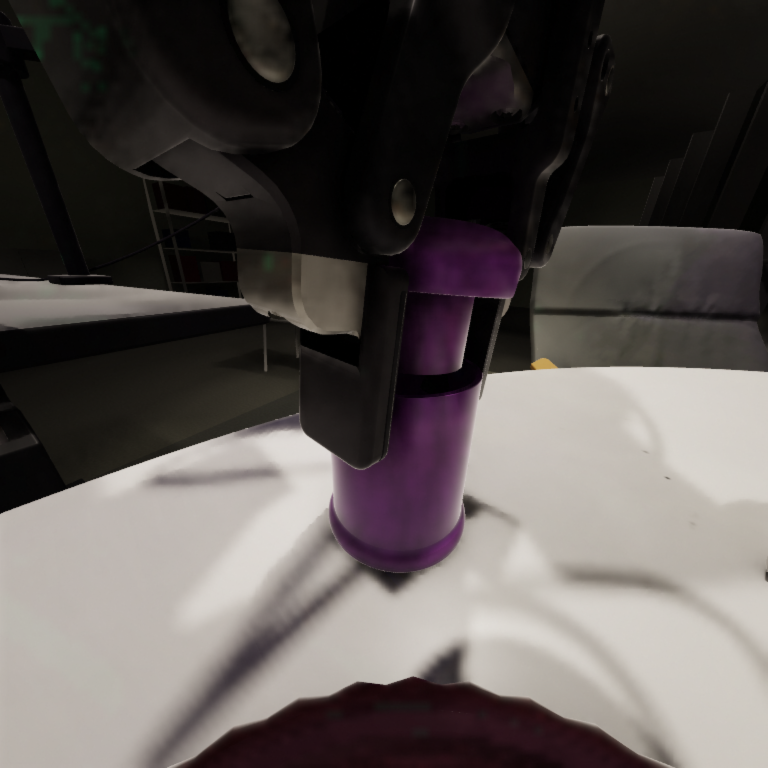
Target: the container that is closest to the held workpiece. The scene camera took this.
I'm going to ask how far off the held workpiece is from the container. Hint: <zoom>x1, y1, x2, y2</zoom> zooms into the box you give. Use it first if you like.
<zoom>230, 130, 520, 420</zoom>
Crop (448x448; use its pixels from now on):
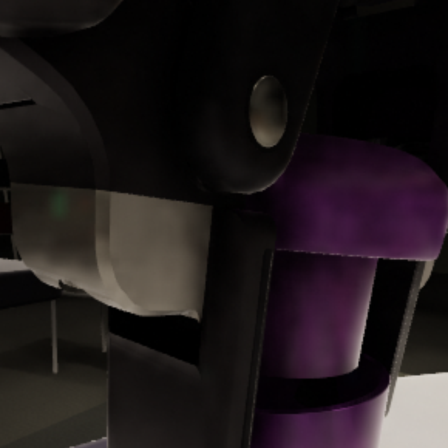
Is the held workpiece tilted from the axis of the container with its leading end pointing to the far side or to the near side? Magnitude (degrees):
near side, 2°
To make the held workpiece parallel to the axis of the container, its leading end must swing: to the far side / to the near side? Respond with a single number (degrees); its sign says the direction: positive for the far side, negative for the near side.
2
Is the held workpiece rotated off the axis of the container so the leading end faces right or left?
left
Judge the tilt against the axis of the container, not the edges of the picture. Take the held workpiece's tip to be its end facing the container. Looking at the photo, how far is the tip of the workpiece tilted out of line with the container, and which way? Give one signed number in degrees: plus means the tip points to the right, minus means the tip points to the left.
-3°
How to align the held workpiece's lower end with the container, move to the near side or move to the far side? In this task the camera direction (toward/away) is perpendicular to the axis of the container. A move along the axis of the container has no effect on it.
far side
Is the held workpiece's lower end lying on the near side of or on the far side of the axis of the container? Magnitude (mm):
near side, 2.1 mm
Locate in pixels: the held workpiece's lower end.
[272, 350]
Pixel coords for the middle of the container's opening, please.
[267, 363]
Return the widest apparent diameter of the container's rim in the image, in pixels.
223 px
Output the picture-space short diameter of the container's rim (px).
72 px
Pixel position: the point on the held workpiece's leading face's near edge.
[272, 376]
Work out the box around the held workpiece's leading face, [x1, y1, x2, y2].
[189, 331, 357, 378]
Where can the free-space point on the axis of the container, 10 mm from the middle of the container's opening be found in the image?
[270, 308]
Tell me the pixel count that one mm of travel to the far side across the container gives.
1.7
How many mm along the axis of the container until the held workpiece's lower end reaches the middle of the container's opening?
3.1 mm
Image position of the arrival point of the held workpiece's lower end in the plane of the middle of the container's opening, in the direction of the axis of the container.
[272, 367]
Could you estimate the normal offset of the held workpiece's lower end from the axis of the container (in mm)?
2.3 mm
